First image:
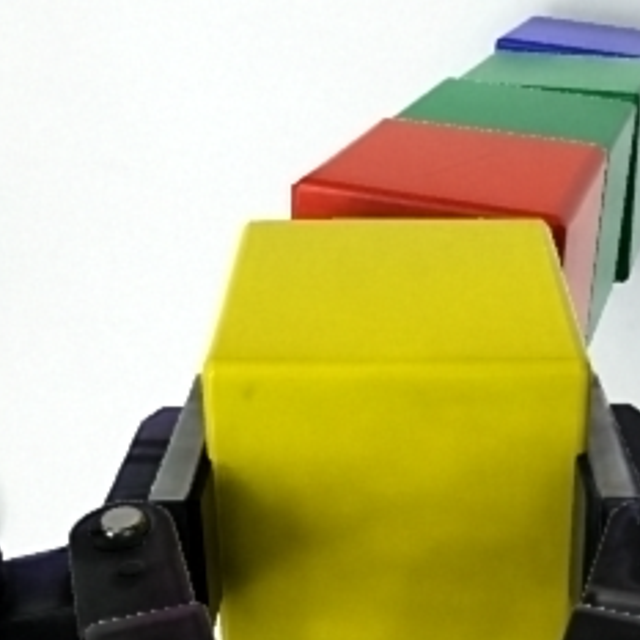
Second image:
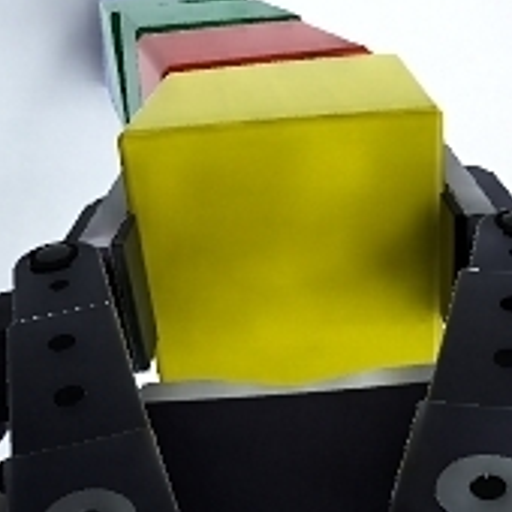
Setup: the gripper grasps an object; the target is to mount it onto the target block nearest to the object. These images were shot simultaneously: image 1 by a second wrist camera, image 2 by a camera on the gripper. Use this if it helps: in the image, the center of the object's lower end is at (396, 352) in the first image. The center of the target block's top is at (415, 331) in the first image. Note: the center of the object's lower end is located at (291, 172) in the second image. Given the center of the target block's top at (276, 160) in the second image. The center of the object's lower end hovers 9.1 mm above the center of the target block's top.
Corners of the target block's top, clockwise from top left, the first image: (287, 181), (567, 222), (540, 479), (283, 427)
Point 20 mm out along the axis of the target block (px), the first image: (379, 379)
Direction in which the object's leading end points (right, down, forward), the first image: [-0.01, -0.37, 0.93]
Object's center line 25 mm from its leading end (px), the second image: (293, 215)
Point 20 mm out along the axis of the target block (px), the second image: (305, 190)
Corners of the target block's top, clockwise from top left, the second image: (160, 68), (375, 46), (373, 238), (179, 271)
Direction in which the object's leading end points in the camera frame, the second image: [0.03, -0.38, 0.92]
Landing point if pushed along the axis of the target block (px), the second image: (279, 159)
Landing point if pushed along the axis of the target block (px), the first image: (412, 332)

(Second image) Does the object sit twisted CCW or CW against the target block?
It sits twisted 3.1° CCW.

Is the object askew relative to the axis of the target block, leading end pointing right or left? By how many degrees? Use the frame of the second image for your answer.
17.3° right
